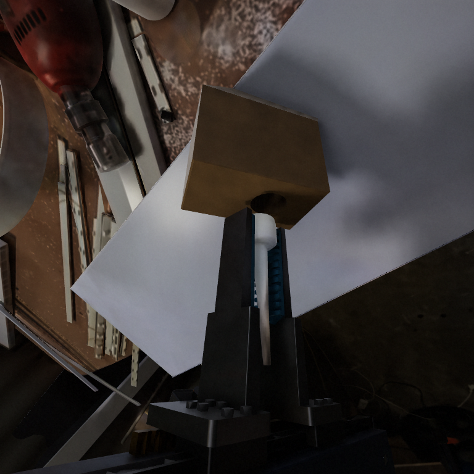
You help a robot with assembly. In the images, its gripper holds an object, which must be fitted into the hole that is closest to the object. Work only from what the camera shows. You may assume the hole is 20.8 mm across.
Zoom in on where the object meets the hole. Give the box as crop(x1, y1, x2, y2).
crop(160, 150, 370, 360)
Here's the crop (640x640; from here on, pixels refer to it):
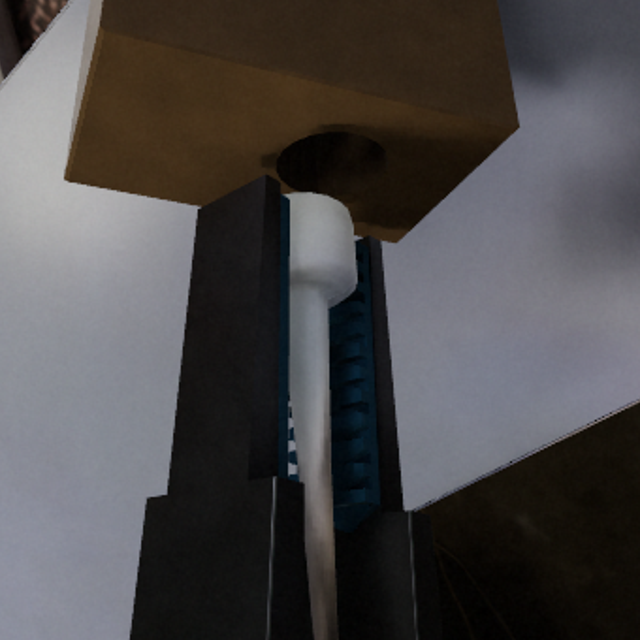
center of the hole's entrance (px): (331, 166)
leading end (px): (298, 222)
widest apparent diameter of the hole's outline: 113 px
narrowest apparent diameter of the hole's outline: 64 px
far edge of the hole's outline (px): (331, 196)
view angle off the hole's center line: 55°
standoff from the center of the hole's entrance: 11.9 mm
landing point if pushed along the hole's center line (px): (297, 168)
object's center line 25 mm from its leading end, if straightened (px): (300, 351)

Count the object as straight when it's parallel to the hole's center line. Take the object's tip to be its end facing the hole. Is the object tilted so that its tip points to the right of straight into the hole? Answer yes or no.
no

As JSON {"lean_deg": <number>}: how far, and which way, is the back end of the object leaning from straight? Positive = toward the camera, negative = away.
{"lean_deg": 2}

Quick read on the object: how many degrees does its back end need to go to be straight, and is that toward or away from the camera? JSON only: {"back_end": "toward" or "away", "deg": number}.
{"back_end": "away", "deg": 2}
